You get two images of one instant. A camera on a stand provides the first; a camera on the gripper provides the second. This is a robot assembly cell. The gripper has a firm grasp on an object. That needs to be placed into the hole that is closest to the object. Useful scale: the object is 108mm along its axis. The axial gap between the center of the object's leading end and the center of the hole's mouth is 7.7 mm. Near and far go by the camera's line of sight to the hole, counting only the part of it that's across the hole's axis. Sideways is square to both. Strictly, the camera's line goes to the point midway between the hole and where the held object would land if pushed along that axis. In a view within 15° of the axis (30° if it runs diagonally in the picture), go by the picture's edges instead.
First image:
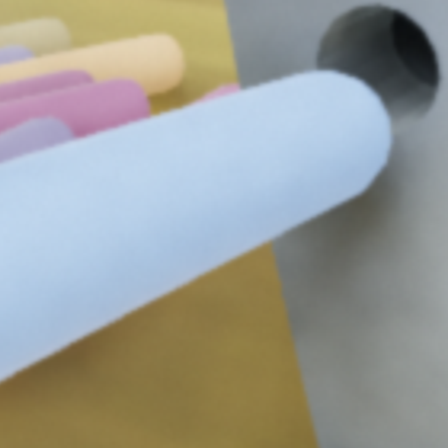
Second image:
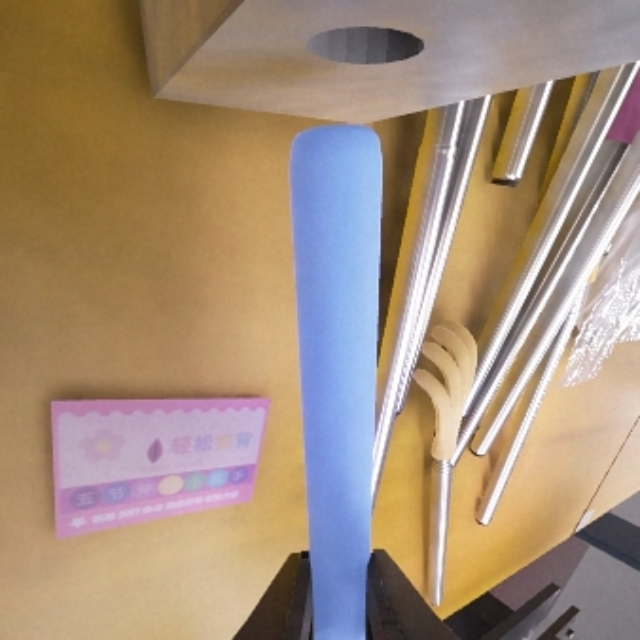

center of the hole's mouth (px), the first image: (376, 70)
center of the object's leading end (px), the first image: (339, 131)
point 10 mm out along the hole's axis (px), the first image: (331, 95)
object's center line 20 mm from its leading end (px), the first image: (236, 172)
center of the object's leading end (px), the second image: (334, 134)
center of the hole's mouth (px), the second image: (365, 47)
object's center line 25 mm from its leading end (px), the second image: (336, 328)
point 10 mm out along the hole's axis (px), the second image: (356, 154)
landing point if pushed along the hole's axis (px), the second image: (338, 54)
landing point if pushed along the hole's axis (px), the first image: (373, 110)
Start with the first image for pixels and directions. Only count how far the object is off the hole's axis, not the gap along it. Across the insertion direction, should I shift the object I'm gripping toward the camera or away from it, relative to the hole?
I should shift it toward the camera.
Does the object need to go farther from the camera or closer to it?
Closer to the camera, by 2.6 mm.
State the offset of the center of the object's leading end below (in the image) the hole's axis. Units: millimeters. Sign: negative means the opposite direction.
3.3
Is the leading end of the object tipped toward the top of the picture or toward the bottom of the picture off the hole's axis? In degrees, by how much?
down, 4.8°
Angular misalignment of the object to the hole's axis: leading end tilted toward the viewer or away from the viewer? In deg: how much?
away, 4.1°
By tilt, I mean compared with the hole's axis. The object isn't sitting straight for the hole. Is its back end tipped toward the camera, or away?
Toward
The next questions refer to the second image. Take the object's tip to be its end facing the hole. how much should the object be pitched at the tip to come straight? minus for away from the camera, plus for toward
+4.2°
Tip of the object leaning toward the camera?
No
